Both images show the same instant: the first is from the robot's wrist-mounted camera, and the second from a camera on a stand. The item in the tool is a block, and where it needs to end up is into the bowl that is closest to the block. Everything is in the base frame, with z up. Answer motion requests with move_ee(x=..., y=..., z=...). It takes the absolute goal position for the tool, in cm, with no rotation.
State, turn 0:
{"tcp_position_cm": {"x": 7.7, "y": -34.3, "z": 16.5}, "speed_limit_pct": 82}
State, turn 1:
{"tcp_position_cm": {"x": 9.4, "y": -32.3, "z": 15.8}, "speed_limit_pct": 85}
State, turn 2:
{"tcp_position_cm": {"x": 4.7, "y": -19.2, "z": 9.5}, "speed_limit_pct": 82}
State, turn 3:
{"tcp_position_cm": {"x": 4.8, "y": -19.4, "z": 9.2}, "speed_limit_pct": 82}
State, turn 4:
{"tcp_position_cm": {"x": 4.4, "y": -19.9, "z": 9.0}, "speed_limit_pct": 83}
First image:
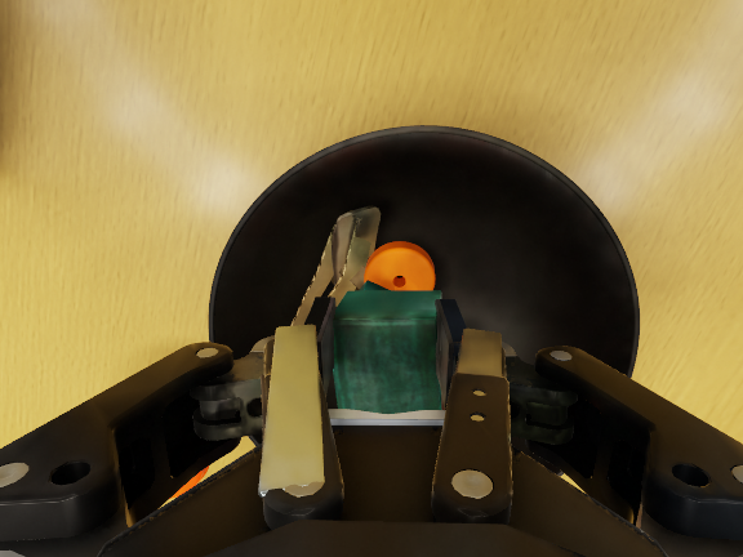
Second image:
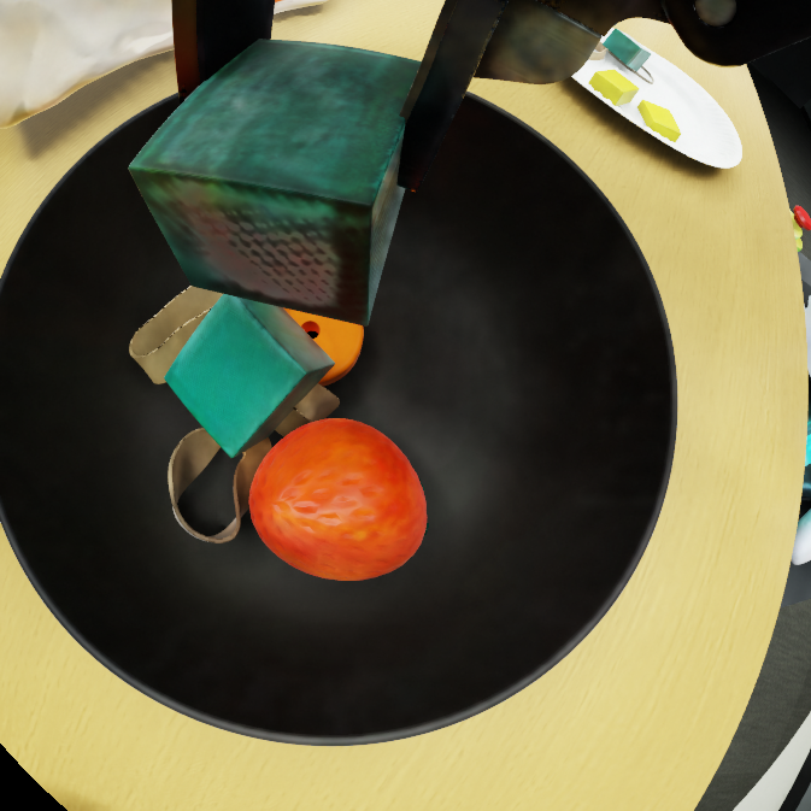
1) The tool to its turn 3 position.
move_ee(x=4.8, y=-19.4, z=9.2)
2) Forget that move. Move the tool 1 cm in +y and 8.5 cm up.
move_ee(x=4.4, y=-18.9, z=17.5)
